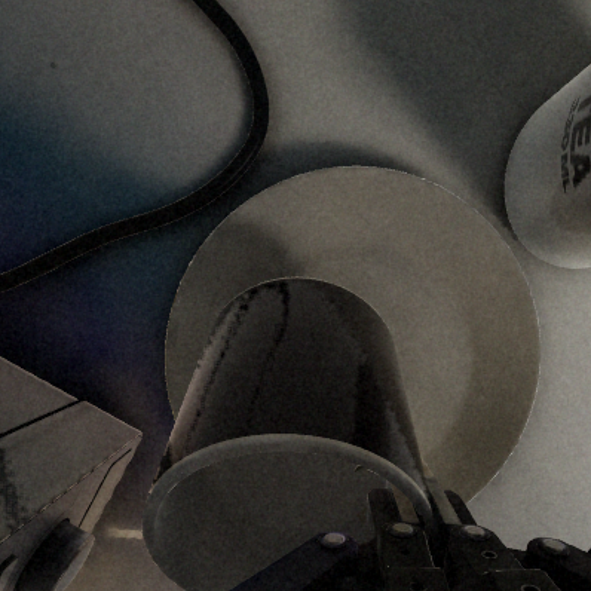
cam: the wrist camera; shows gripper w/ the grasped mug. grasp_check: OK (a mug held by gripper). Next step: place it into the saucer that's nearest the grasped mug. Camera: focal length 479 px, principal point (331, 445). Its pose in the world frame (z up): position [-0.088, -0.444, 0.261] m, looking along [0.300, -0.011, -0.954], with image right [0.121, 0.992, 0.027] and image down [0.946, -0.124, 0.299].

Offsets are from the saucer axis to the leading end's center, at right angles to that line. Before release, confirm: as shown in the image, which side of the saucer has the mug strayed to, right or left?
Left
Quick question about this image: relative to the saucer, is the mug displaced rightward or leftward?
It's displaced leftward.
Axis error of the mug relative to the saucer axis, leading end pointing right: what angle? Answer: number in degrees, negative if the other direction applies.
1
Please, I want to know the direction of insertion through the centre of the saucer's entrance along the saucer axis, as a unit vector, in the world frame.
[0.00, 0.00, -1.00]
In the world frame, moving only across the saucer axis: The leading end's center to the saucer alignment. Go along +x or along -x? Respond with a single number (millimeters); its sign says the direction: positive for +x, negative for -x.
12
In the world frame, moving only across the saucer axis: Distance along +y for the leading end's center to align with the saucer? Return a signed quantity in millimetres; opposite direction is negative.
24
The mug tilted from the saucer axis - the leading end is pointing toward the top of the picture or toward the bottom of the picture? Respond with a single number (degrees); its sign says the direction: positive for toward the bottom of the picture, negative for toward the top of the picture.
-25
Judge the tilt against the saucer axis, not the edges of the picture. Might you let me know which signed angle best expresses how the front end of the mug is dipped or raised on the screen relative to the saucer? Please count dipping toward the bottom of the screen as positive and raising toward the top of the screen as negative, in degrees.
-25°
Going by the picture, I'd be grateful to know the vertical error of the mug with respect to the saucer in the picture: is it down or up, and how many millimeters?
Up, 9 mm
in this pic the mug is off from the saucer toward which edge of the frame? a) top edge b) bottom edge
a
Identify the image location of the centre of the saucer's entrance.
(354, 377)
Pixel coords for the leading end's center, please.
(302, 365)
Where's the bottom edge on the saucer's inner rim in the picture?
(352, 541)
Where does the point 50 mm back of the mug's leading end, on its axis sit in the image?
(297, 437)
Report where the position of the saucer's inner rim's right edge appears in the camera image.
(535, 376)
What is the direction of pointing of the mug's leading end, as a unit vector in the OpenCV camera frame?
[-0.01, -0.67, 0.74]
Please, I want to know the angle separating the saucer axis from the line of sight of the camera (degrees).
10°
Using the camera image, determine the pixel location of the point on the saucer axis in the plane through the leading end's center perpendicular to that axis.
(357, 384)
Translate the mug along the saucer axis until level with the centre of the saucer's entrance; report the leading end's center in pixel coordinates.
(303, 360)
